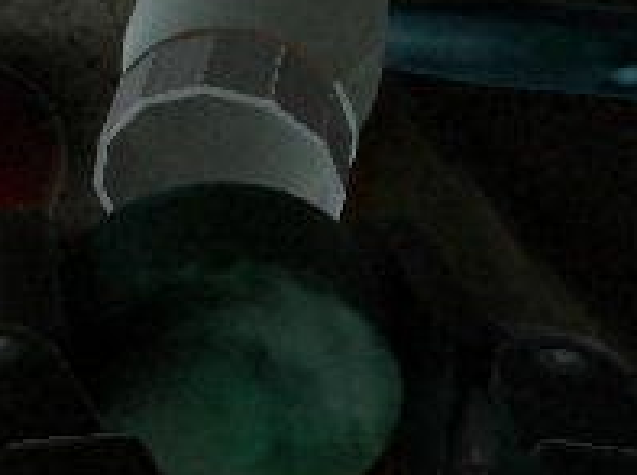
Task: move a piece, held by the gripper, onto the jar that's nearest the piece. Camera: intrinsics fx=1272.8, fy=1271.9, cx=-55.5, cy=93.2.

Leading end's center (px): [204, 313]
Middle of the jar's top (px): [214, 189]
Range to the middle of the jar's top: 18.9 cm
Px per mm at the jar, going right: 7.1
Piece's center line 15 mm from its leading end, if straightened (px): [184, 401]
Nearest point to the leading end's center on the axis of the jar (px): [180, 322]
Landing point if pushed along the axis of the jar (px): [236, 180]
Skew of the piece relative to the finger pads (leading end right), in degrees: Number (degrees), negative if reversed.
0
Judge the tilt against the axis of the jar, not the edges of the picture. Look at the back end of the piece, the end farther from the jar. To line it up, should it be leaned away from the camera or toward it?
Away
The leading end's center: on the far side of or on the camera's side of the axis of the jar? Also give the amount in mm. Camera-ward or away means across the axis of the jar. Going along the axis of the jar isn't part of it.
Camera's side, 2.7 mm
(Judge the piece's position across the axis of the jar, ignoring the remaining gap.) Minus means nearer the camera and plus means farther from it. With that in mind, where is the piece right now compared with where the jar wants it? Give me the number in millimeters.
-2.7 mm
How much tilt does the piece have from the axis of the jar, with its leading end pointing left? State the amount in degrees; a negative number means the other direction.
17
